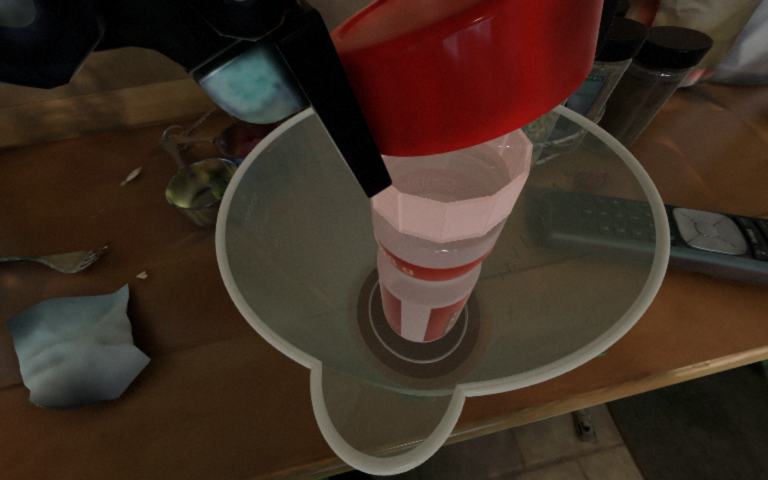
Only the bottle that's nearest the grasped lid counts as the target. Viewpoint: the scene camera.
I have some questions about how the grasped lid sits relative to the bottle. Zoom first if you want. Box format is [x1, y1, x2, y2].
[270, 0, 700, 430]
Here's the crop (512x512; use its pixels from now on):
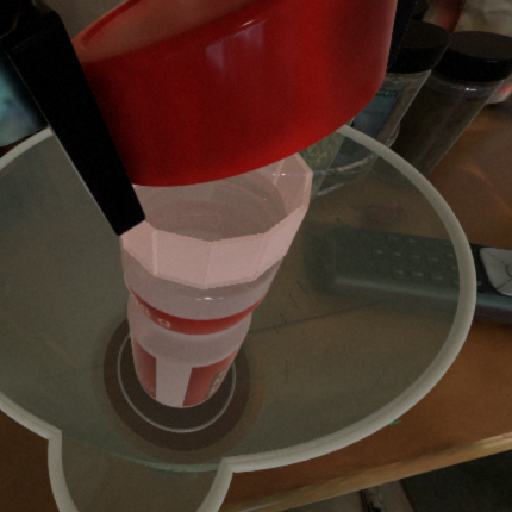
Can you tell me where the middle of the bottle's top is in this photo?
(208, 171)
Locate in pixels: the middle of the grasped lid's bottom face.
(219, 104)
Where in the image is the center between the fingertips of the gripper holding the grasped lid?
(225, 145)
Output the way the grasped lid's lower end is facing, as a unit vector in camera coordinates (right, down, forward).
[0.36, 0.62, 0.70]
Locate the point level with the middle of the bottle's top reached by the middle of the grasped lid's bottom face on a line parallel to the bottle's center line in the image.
(210, 170)
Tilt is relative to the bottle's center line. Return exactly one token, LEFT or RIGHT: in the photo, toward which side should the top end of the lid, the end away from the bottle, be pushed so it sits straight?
RIGHT
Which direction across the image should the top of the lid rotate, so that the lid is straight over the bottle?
Right
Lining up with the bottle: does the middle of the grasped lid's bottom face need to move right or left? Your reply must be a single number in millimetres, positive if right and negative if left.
-0.4
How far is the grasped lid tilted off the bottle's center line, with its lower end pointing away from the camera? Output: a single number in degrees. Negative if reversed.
-3
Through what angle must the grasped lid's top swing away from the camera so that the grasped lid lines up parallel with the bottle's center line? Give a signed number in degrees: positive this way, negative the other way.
-3
